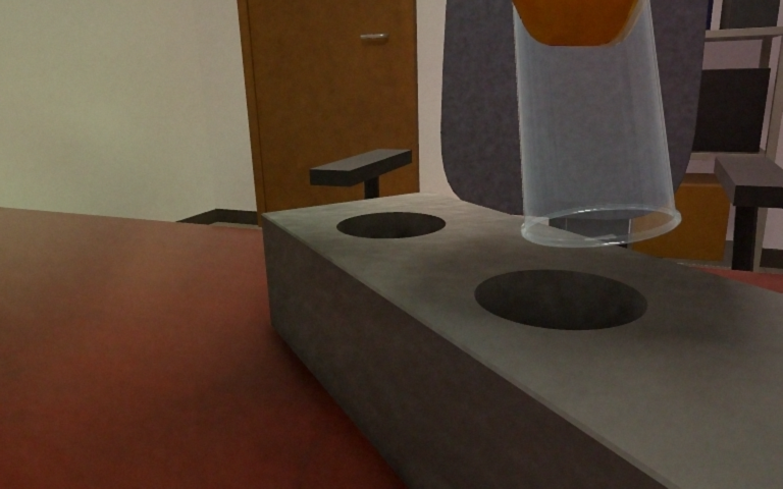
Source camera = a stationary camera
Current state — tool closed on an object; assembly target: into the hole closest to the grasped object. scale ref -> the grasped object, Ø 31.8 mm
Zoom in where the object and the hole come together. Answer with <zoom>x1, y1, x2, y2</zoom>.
<zoom>333, 0, 783, 450</zoom>
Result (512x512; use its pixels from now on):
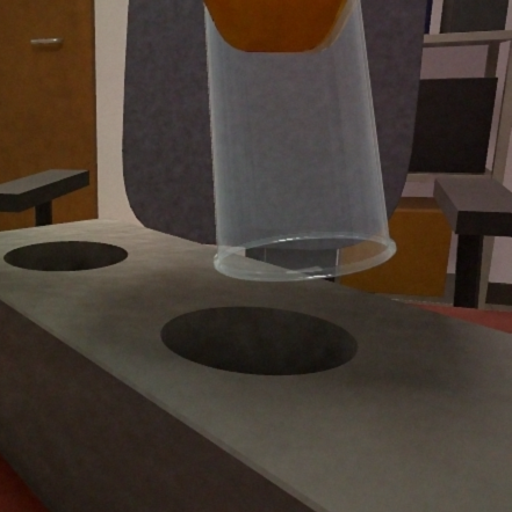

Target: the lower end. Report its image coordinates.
(301, 257)

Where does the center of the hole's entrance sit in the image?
(255, 336)

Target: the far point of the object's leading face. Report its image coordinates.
(299, 239)

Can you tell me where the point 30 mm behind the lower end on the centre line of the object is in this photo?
(286, 92)

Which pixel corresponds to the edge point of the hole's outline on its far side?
(259, 307)

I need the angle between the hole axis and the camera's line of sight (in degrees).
69.4°

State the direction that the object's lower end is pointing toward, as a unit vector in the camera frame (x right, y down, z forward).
[0.16, 0.96, 0.23]

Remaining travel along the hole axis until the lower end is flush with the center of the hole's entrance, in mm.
14.4 mm

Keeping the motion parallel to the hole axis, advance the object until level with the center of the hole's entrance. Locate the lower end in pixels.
(295, 330)

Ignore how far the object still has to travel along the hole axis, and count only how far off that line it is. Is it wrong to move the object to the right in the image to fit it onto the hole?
Yes

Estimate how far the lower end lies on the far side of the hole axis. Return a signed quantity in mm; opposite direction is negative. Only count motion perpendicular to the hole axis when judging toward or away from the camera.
4.6

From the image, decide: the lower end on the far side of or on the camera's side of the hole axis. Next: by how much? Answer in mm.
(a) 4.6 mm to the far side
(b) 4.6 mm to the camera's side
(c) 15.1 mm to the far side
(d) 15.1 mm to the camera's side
a

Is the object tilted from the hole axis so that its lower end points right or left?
right
